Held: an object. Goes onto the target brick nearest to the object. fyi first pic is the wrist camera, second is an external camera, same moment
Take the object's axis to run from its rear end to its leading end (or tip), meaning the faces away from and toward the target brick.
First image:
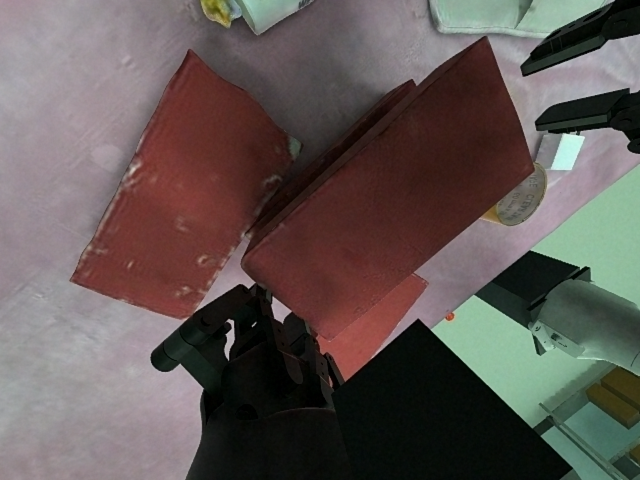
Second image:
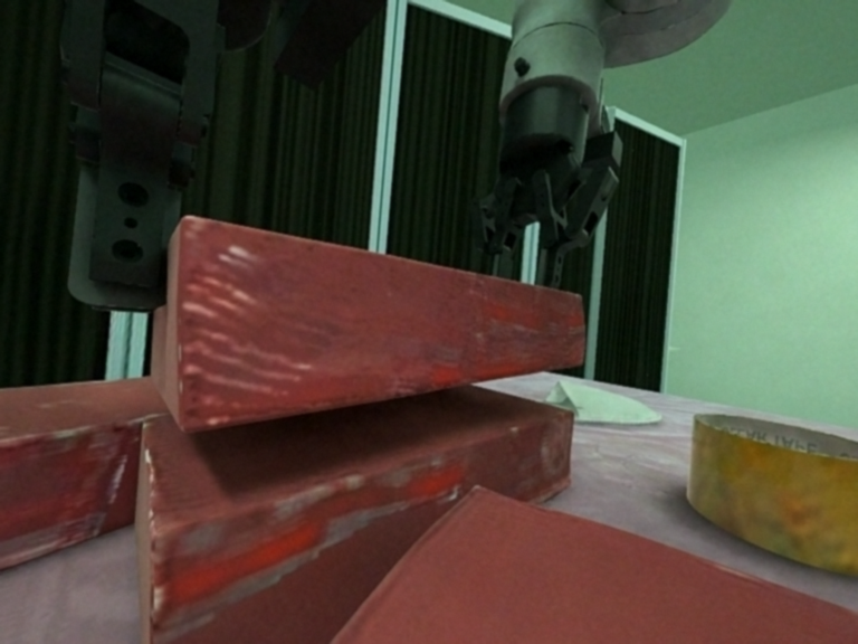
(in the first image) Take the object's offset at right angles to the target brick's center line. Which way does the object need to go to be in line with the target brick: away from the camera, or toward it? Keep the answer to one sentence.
It needs to go toward the camera.
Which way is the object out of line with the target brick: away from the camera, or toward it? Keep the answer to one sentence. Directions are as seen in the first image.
It is out of line away from the camera.
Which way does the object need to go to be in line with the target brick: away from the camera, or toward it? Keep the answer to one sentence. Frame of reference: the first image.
It needs to go toward the camera.
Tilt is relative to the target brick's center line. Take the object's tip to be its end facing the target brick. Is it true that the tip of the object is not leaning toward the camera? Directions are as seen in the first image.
Yes
